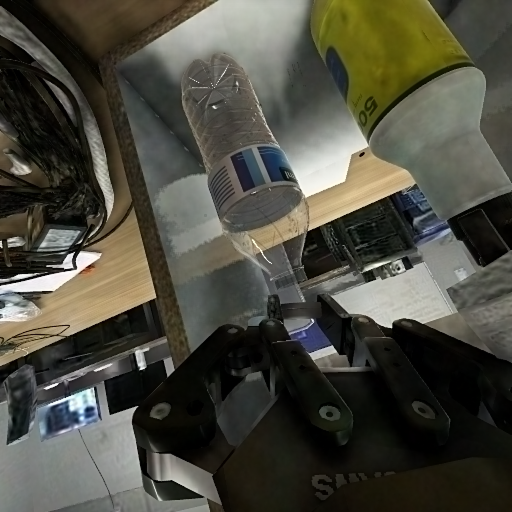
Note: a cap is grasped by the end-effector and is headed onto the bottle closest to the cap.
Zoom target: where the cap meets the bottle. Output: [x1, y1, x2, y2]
[230, 250, 330, 350]
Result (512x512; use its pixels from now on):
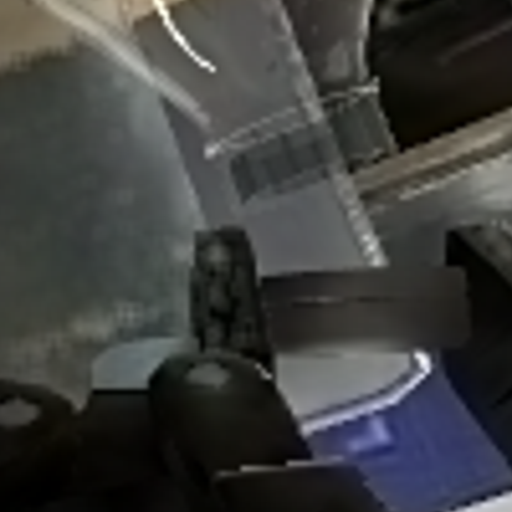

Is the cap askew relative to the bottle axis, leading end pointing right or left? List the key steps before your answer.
Leading end at (356,273)
10 mm back along its center line: (363,355)
If it were straight, that would be at (387,351)
The difference has a component of 24.1 px left
At about 8.17 px/mm, that's 24.1 / 8.17 = 2.9 mm
Its back end leans asin(2.9 / 10) = 17° that way, so its leading end points right
Answer: right

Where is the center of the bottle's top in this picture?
(313,177)

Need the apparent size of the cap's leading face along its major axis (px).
215

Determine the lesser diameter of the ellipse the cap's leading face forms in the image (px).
9

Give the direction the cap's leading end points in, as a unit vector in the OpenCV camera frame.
[-0.05, -0.97, 0.23]

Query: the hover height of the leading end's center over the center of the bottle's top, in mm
14.2

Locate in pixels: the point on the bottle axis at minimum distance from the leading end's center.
(352,276)

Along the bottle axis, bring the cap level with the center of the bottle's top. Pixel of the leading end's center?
(313,166)
